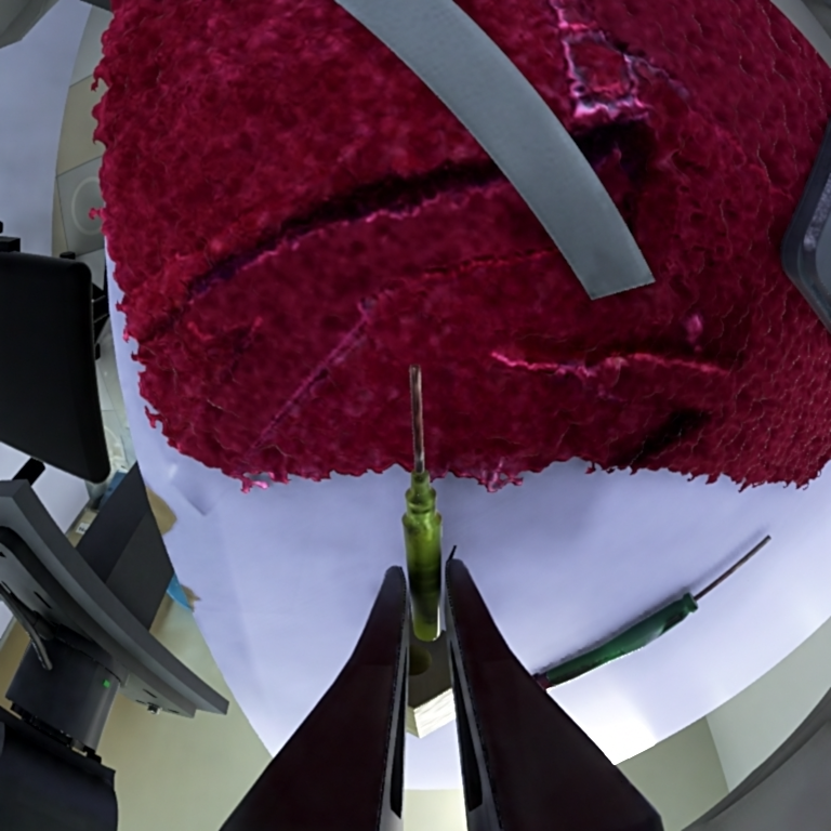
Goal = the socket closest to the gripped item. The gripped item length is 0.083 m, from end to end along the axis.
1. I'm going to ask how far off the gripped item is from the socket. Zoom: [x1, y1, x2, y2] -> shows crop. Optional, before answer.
[350, 560, 480, 690]
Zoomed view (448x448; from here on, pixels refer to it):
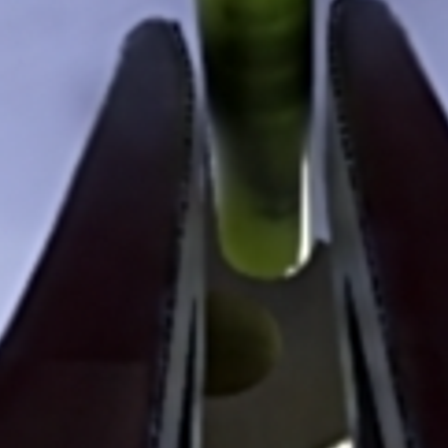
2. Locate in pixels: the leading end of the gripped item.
(267, 242)
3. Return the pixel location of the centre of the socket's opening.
(216, 344)
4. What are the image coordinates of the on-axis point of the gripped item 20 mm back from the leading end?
(260, 109)
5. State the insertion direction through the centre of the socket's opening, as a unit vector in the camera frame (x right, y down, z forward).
[0.05, 0.85, 0.52]
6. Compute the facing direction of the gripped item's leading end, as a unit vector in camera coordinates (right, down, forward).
[0.05, 0.88, 0.48]
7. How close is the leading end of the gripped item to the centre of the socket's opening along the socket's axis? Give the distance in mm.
13 mm
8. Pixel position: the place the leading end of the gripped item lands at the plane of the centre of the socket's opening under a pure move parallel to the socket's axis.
(271, 306)
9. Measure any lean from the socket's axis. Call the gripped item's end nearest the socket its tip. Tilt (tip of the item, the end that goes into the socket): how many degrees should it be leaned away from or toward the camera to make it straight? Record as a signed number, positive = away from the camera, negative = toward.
3°
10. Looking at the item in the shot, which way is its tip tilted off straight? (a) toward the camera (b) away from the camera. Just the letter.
a
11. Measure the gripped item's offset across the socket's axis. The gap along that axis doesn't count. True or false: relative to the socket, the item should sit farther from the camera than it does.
False
